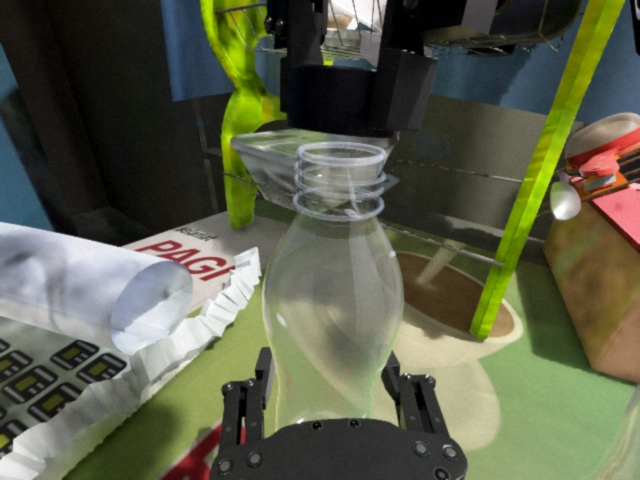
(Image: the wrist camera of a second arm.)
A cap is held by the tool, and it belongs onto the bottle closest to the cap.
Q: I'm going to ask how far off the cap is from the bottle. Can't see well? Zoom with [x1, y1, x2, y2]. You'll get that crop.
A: [250, 30, 430, 210]
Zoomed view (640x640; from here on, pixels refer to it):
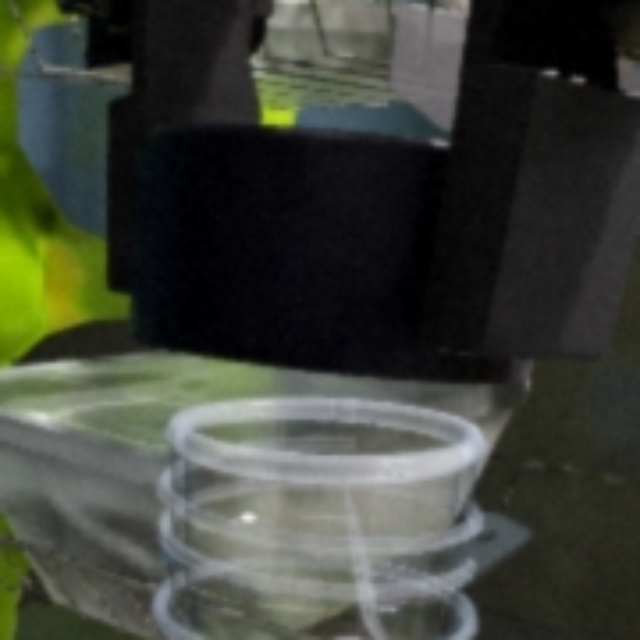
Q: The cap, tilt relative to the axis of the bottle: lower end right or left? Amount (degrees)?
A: 4 degrees left
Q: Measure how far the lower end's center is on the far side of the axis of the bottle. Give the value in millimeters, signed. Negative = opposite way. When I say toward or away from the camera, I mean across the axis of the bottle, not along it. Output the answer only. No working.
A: -0.3
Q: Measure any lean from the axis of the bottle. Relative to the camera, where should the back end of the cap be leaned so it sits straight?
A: Toward the camera
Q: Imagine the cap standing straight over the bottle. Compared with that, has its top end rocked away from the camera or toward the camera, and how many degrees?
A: Away from the camera, 3 degrees.
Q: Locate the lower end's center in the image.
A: (327, 356)
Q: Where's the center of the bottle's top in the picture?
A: (323, 422)
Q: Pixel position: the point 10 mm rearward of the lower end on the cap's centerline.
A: (340, 247)
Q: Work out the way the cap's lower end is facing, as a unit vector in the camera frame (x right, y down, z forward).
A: [-0.09, 0.90, 0.42]
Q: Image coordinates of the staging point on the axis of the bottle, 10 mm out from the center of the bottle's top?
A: (329, 319)
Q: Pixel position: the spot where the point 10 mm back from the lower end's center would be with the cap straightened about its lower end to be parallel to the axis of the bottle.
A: (333, 246)
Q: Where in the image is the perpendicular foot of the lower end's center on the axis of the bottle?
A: (327, 355)
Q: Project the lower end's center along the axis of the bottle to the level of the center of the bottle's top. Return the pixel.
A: (324, 423)
